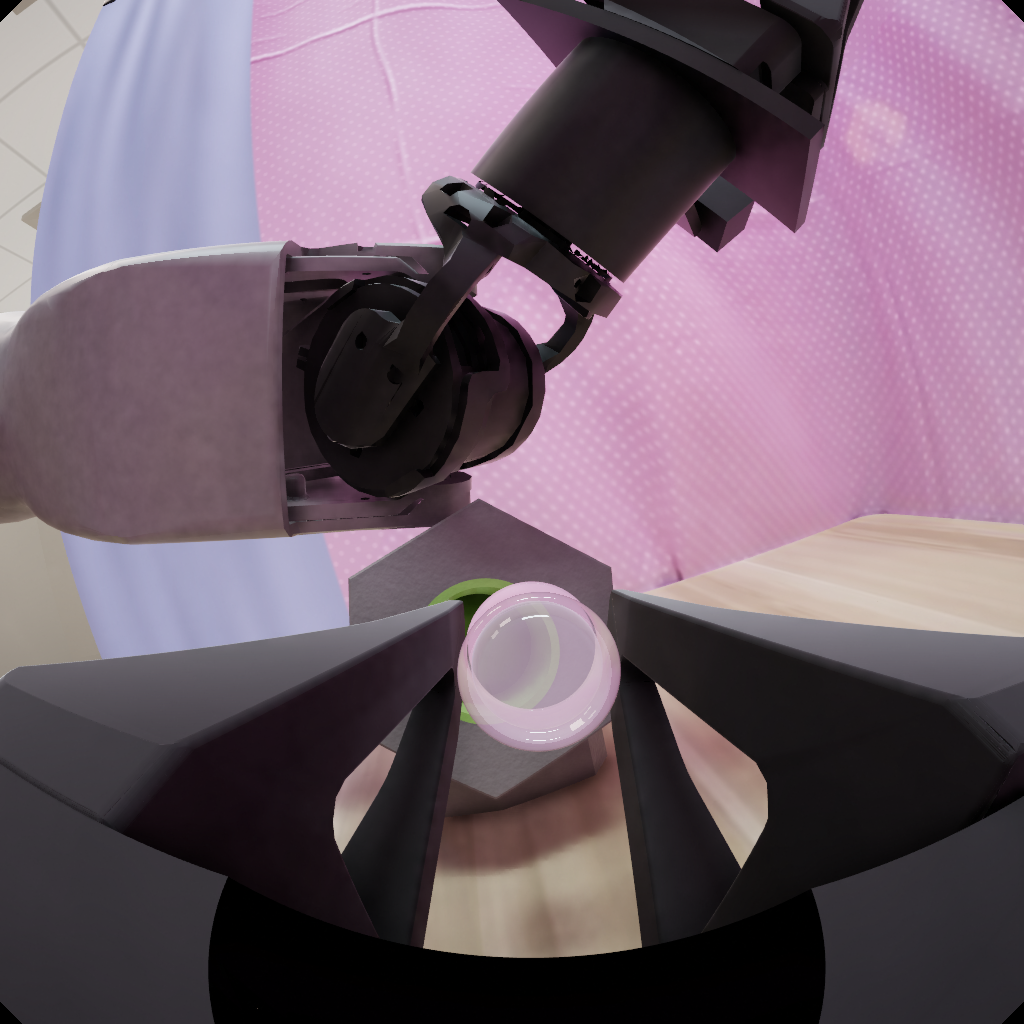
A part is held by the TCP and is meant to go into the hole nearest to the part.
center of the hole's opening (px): [486, 652]
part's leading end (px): [531, 646]
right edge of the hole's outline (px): [551, 651]
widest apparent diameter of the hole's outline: 131 px
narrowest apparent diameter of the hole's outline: 128 px
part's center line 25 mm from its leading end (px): [533, 656]
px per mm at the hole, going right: 3.9
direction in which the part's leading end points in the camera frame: [0.02, 0.20, 0.98]
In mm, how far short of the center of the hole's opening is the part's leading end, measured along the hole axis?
Can't tell exactly from nearly end-on: probably 0 to 9 mm. A look from the side would settle it.
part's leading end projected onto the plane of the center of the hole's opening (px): [529, 646]
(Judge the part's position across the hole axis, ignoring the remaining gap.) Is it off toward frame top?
Yes
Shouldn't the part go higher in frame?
No
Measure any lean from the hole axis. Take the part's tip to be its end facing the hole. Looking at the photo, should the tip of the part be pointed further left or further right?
It should be pointed further left.
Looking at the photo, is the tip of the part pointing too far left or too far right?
It's pointing too far right.
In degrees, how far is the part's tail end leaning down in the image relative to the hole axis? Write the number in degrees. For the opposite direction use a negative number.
1
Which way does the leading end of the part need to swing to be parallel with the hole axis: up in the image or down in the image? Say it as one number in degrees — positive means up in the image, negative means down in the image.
-1
